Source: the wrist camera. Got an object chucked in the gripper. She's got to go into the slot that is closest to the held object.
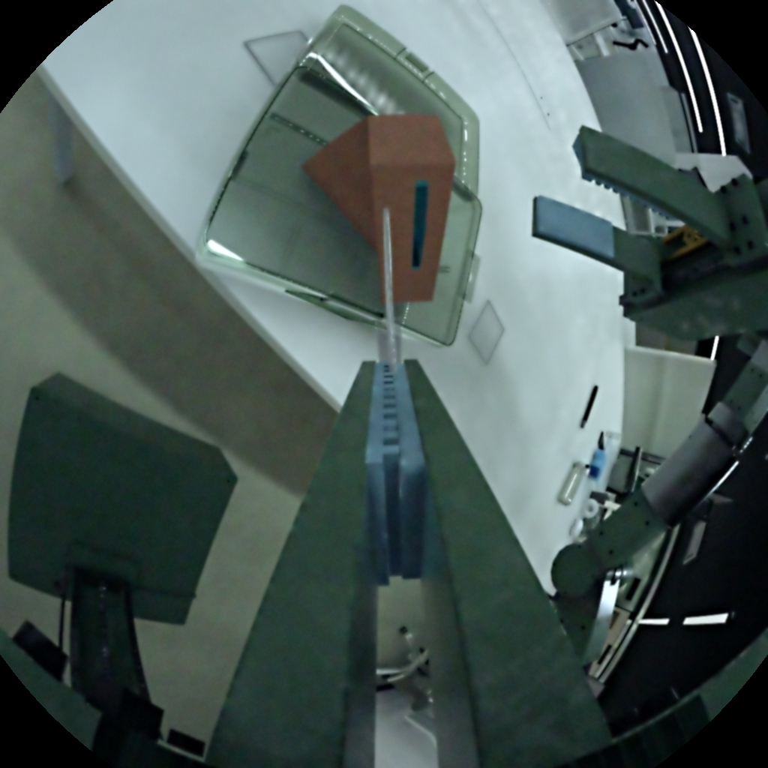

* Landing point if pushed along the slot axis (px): (386,227)
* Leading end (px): (388,259)
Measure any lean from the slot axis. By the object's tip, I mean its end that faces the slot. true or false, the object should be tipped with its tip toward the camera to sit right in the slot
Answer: true
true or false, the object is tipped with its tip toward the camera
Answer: false
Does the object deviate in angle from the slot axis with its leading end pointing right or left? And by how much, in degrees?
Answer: 1 degree left
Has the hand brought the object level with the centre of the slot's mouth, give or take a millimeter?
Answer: No
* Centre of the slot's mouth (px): (419,231)
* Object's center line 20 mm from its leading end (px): (391,294)
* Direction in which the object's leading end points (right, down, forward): [-0.04, -0.89, 0.46]
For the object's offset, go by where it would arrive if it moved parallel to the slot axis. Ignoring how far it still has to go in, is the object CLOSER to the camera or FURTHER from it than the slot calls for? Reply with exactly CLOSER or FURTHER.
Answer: CLOSER
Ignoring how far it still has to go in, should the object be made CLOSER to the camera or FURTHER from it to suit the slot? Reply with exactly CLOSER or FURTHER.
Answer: FURTHER
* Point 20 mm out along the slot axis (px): (424,265)
